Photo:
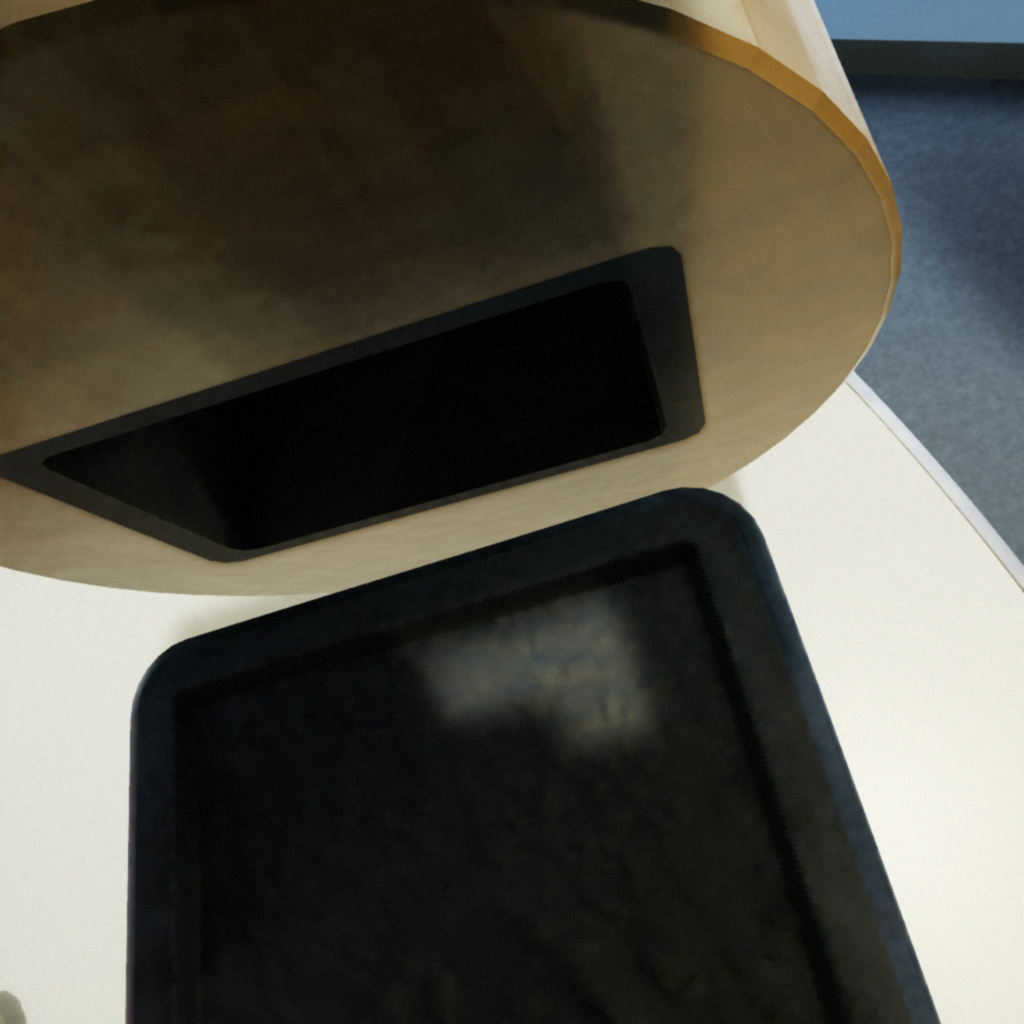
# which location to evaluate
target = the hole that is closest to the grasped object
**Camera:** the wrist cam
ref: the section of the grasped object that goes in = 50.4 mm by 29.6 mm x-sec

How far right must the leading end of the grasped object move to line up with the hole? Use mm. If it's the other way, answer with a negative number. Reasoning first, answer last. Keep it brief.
Leading end at [473, 611], hole at [387, 447]
Gap along the axis ≈ 17.6 mm
Pushed straight in, it lands at [445, 438]
Its miss has a component of 58.3 px right
Scale that way ≈ 10.32 px/mm
Offset = 58.3 / 10.32 = 5.6 mm
=> -5.6

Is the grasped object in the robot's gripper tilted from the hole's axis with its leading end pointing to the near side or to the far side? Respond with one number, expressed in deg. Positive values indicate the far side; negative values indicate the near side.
6

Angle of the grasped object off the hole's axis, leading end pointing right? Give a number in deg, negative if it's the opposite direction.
-1

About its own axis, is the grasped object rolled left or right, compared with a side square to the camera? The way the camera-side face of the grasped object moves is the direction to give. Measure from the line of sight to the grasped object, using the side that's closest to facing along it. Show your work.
Across its leading end, its midline runs from [248, 679] to [727, 535]
Square to the camera, that would run from [215, 661] to [722, 563]
So it's rolled about 16° left
=> left

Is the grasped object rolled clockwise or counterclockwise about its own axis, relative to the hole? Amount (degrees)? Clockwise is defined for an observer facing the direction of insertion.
1 degree counterclockwise

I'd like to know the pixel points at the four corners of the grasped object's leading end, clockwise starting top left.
[144, 642], [711, 461], [736, 586], [322, 706]

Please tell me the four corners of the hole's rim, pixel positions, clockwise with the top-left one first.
[32, 462], [628, 272], [669, 435], [241, 553]

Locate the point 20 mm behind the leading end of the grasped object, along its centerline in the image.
[517, 844]

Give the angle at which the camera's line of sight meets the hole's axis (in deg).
64

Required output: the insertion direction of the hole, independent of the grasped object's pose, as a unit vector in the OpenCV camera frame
[-0.18, -0.92, 0.35]

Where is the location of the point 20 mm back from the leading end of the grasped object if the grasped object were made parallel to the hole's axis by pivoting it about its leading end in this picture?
[512, 846]

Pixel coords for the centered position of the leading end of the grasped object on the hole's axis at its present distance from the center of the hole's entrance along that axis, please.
[411, 622]
